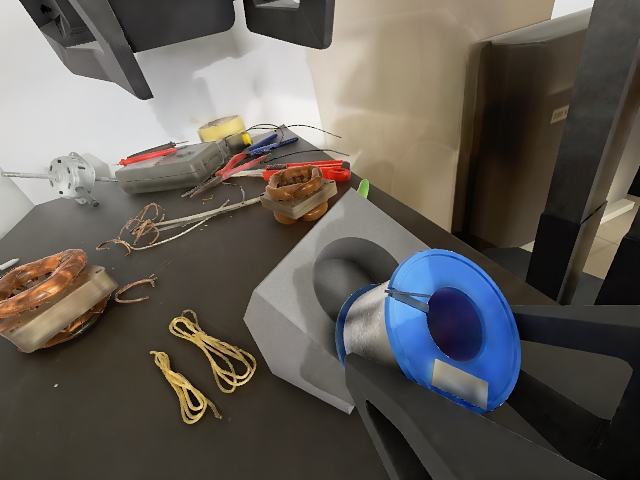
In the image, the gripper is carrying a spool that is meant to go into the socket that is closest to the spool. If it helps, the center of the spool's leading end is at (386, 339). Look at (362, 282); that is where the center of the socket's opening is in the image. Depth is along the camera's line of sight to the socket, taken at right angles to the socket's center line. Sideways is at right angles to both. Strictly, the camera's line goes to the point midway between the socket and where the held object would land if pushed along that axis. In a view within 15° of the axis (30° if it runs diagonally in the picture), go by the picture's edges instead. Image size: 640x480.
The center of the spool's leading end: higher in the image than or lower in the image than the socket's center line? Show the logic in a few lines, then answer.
Leading end at (386, 339), socket at (362, 282)
Gap along the axis ≈ 2.9 mm
Pushed straight in, it lands at (383, 340)
Its miss has a component of 59.6 px down in the image
Scale that way ≈ 2.32 px/mm
Offset = 59.6 / 2.32 = 25.7 mm
Answer: lower
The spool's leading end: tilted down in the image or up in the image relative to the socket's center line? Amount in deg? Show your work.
Leading end at (386, 339)
30 mm back along its center line: (433, 328)
If it were straight, that would be at (429, 320)
The difference has a component of 9.3 px down in the image
At about 3.19 px/mm, that's 9.3 / 3.19 = 2.9 mm
Its rear end leans asin(2.9 / 30) = 6° that way, so its leading end points up in the image
Answer: 6° up
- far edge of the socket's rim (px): (397, 262)
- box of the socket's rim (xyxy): [312, 237, 409, 336]
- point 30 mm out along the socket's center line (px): (395, 253)
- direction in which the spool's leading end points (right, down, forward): [-0.34, 0.40, 0.85]
